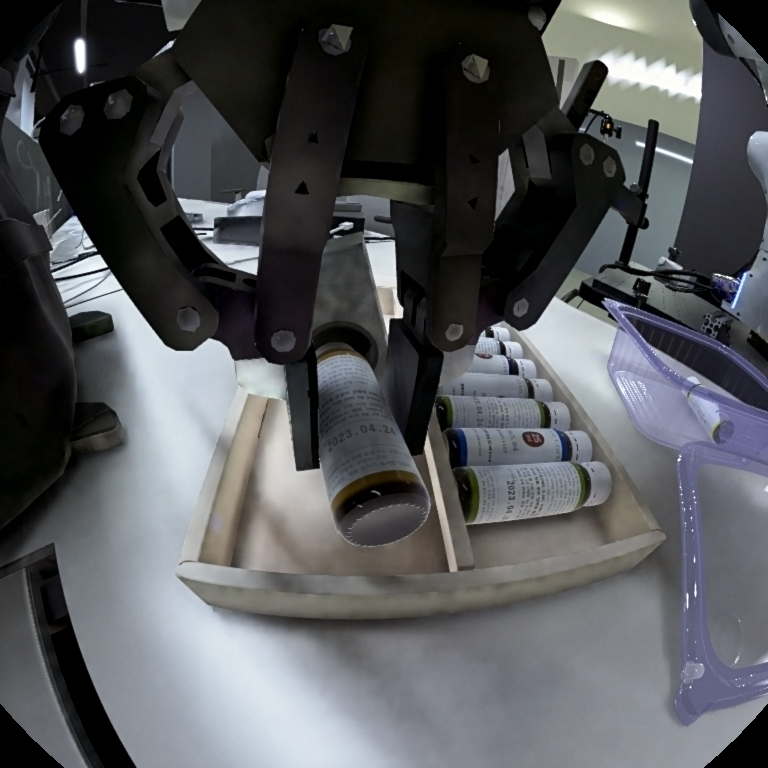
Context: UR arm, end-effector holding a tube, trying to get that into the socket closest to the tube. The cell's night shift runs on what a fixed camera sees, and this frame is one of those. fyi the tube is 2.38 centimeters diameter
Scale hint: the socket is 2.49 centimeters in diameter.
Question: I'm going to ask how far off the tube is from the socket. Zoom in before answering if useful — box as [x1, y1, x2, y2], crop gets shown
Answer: [150, 330, 430, 610]
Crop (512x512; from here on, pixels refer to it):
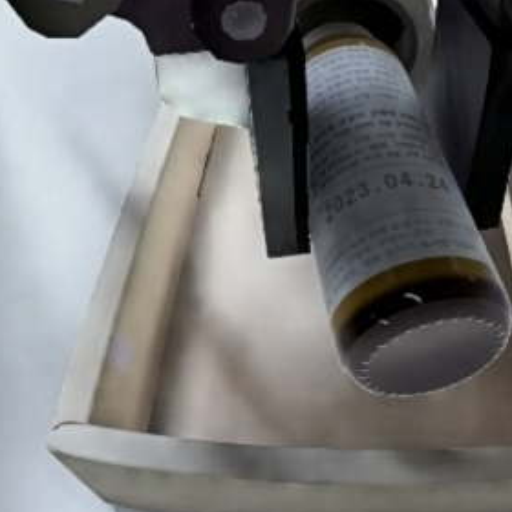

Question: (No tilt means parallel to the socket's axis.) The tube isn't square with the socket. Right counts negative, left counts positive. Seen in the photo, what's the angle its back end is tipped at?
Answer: -12.9°

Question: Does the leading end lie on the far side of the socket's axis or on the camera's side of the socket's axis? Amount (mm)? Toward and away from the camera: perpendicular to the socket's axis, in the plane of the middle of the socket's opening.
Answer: 2.3 mm to the far side

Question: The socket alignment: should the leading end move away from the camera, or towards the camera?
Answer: Towards
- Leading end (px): [337, 59]
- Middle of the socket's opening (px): [348, 46]
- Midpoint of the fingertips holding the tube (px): [369, 203]
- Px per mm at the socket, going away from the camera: 4.1
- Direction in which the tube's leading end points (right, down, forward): [-0.28, -0.58, 0.77]
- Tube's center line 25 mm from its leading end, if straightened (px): [328, 133]
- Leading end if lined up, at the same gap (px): [348, 51]
